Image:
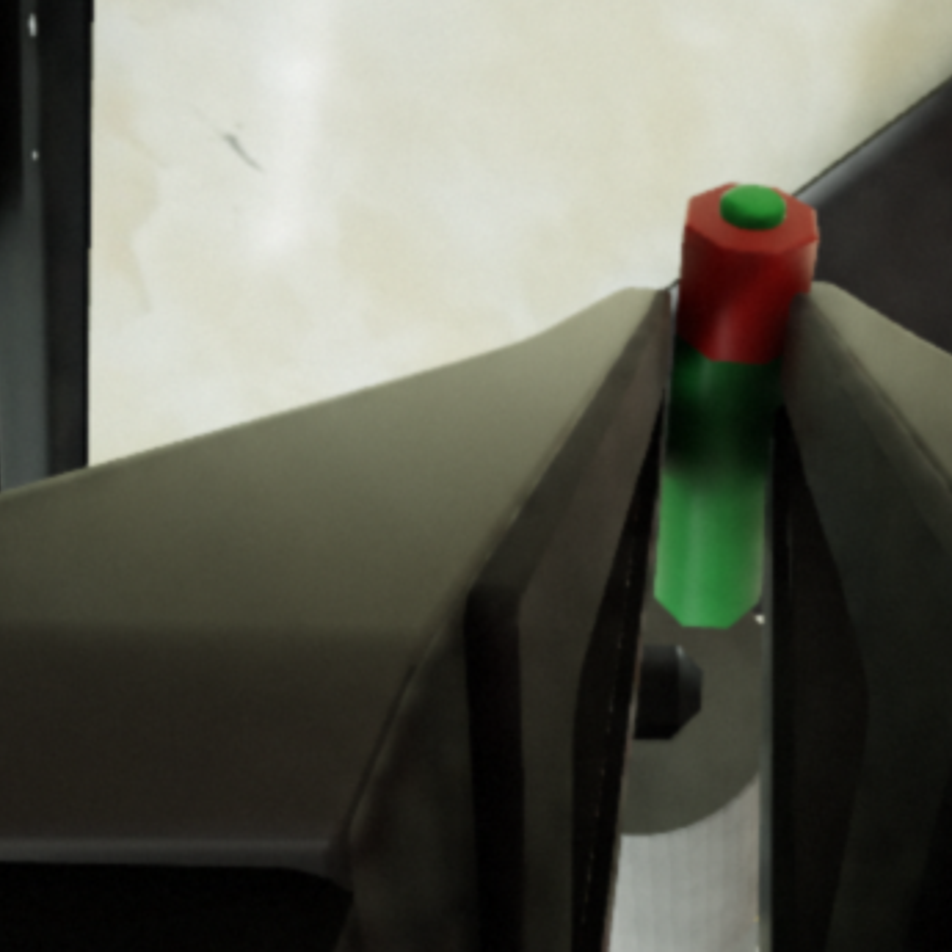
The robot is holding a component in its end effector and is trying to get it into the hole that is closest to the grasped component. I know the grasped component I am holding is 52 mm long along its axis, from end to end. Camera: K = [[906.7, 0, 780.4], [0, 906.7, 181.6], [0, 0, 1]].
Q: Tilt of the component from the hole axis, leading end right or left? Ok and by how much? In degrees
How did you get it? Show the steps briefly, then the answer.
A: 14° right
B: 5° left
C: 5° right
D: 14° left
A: Leading end at (707, 583)
50 mm back along its center line: (751, 215)
If it were straight, that would be at (707, 220)
The difference has a component of 44.9 px right
At about 11.16 px/mm, that's 44.9 / 11.16 = 4.0 mm
Its tail end leans asin(4.0 / 50) = 5° that way, so its leading end points left
=> B

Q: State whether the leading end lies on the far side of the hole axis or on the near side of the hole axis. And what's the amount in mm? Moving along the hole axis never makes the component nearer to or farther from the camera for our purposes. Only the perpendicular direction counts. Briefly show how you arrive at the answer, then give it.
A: Leading end at (707, 583), hole at (653, 690)
Gap along the axis ≈ 27.3 mm
Pushed straight in, it lands at (707, 717)
Its miss has a component of 32.2 px to the near side
Scale that way ≈ 7.48 px/mm
Offset = 32.2 / 7.48 = 4.3 mm
=> near side, 4.3 mm

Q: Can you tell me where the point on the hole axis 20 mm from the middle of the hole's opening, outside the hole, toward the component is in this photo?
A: (648, 595)
